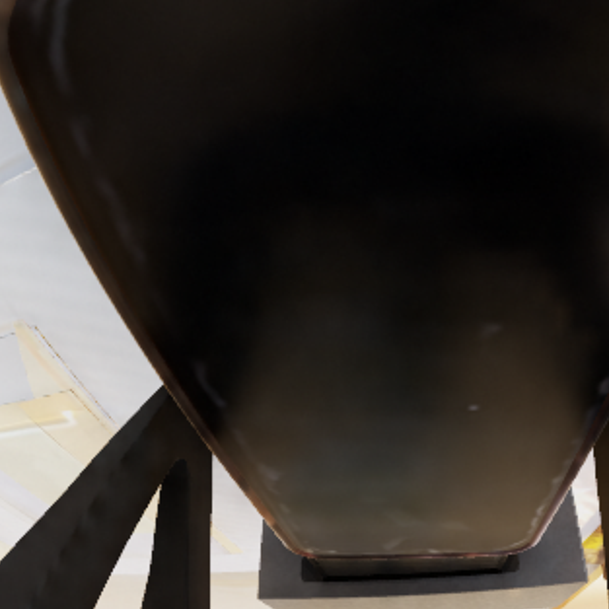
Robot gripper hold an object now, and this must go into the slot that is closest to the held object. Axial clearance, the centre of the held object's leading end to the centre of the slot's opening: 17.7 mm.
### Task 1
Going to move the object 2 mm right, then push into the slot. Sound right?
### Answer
No. That move goes the wrong way. Shift the object 2 mm left. Then push it straight in.
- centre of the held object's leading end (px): [413, 547]
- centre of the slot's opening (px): [409, 563]
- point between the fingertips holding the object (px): [396, 379]
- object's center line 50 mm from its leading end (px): [404, 470]
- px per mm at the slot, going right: 2.9
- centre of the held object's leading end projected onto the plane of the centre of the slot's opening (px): [414, 563]
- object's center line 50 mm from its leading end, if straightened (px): [405, 473]
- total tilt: 0.8°
